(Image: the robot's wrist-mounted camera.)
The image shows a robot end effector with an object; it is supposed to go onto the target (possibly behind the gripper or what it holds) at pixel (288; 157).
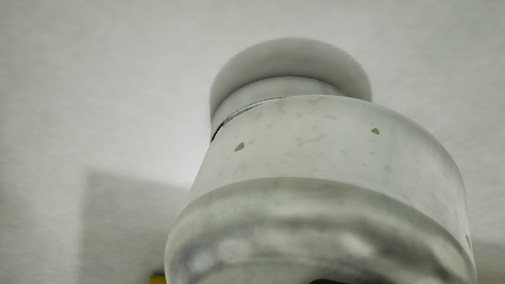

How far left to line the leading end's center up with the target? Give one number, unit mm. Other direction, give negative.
13.8
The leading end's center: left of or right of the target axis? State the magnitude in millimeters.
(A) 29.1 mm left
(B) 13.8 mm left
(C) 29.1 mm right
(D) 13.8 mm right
D
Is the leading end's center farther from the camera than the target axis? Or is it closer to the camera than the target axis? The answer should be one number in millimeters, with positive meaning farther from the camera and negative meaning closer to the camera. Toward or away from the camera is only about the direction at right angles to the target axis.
-31.1
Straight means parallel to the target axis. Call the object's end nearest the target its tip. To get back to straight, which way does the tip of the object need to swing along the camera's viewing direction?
Toward the camera
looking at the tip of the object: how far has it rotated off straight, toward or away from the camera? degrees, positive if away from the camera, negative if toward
+6°
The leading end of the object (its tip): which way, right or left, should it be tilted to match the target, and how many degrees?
Left, 11°
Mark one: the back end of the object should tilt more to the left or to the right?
right
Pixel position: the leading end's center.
(329, 191)
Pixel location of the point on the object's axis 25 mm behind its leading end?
(318, 259)
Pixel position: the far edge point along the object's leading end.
(328, 262)
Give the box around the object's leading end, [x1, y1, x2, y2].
[209, 91, 460, 264]
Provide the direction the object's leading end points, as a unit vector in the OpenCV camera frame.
[0.19, -0.69, 0.70]
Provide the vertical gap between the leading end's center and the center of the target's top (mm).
40.9 mm
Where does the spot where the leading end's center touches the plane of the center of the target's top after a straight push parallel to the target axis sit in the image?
(321, 98)
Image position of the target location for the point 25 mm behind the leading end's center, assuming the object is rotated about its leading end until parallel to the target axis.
(336, 264)
